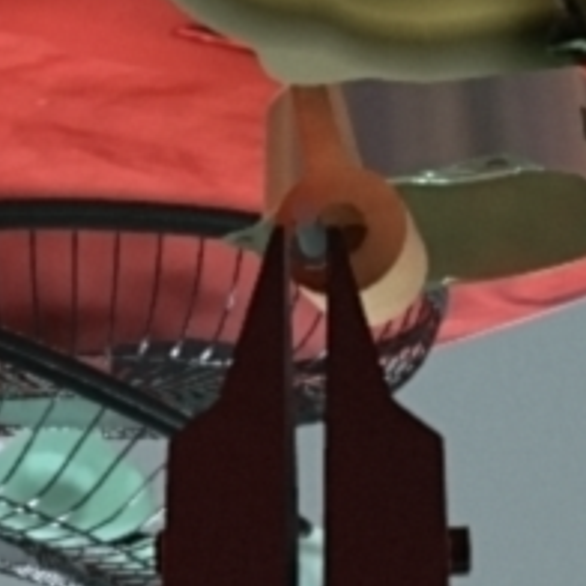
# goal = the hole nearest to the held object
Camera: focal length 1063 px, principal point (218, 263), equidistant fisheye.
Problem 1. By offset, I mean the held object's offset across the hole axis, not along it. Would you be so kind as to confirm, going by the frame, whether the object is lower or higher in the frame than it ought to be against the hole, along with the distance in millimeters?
Lower, 3.8 mm

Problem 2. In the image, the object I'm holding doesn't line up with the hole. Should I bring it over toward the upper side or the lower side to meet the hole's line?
upper

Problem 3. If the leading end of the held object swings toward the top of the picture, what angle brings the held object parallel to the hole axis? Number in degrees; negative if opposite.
-1.7

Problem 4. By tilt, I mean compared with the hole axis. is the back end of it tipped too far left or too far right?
right

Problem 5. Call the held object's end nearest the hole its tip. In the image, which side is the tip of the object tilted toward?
Left

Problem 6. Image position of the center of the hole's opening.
(338, 229)

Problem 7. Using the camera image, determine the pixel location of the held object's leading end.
(314, 249)

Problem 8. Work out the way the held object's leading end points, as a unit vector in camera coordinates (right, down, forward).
[0.15, 0.24, 0.96]

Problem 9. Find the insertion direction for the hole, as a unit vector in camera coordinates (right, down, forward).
[0.31, 0.25, 0.91]

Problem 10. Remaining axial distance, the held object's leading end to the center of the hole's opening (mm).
4.1 mm

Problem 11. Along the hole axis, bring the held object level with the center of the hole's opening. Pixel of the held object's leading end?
(321, 257)
